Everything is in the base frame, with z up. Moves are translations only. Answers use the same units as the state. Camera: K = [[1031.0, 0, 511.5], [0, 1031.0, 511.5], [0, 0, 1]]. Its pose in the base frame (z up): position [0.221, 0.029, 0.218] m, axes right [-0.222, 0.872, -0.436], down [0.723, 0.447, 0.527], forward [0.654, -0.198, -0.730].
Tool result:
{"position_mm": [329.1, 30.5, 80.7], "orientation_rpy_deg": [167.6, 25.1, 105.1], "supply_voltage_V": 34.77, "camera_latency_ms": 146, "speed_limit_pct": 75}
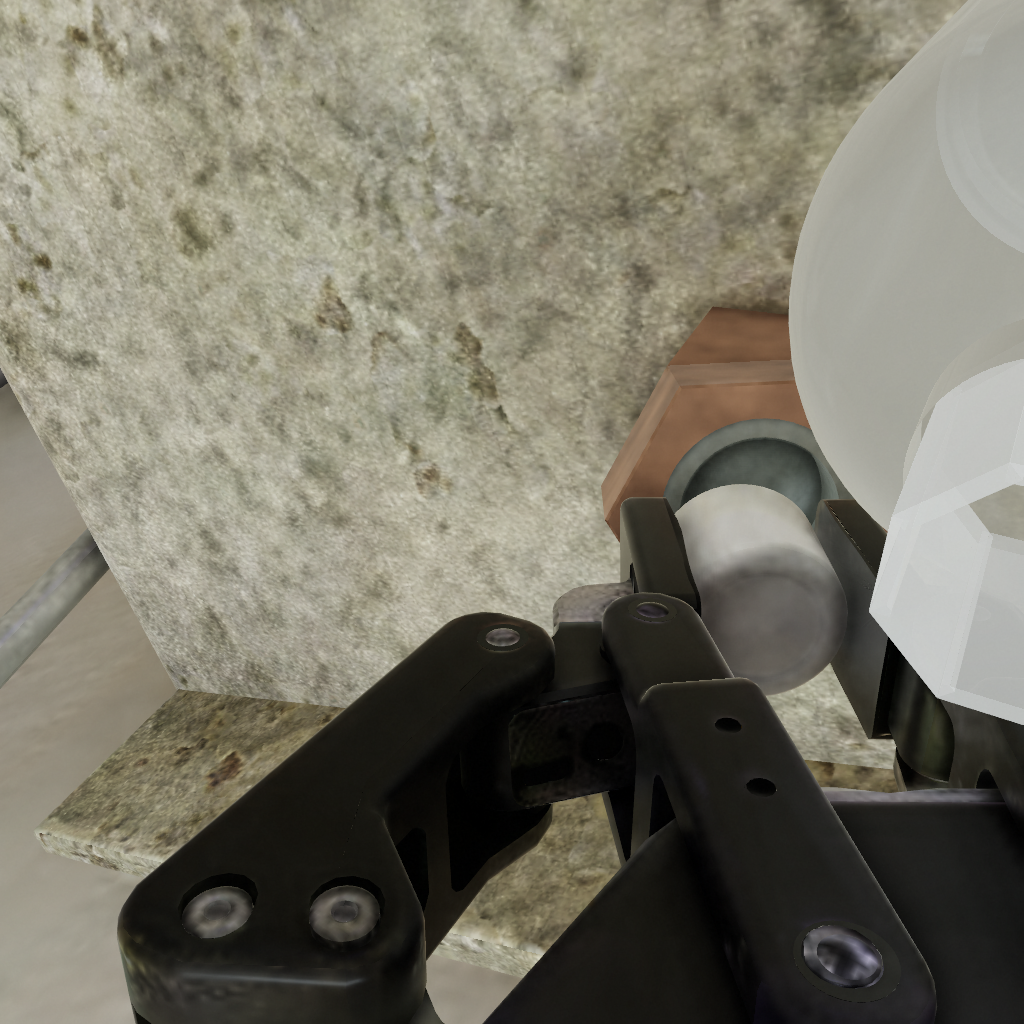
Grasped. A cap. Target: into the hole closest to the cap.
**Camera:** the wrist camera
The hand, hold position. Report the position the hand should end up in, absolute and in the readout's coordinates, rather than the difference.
[329.1, 30.5, 80.7]
